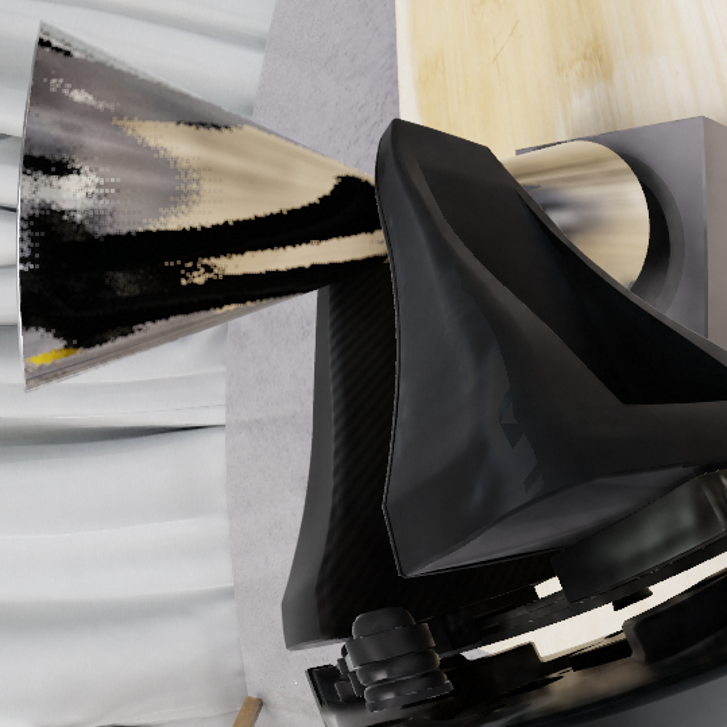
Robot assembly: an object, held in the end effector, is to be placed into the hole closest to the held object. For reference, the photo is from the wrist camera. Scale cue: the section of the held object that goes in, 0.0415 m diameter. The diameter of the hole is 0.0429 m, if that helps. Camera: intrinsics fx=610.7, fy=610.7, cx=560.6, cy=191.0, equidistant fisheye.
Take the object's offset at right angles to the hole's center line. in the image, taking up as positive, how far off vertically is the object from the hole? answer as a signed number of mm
+5 mm
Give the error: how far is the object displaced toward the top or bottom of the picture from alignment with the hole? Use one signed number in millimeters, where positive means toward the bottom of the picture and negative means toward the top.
-5 mm
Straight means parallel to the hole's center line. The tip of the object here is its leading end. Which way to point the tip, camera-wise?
Toward the camera.
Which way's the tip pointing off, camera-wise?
Away from the camera.
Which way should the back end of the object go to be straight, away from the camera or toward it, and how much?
Away from the camera, 1.6 degrees.
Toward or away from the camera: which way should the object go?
Away from the camera
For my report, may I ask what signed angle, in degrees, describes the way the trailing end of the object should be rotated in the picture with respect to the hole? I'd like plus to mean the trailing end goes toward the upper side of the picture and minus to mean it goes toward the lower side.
+2.6°
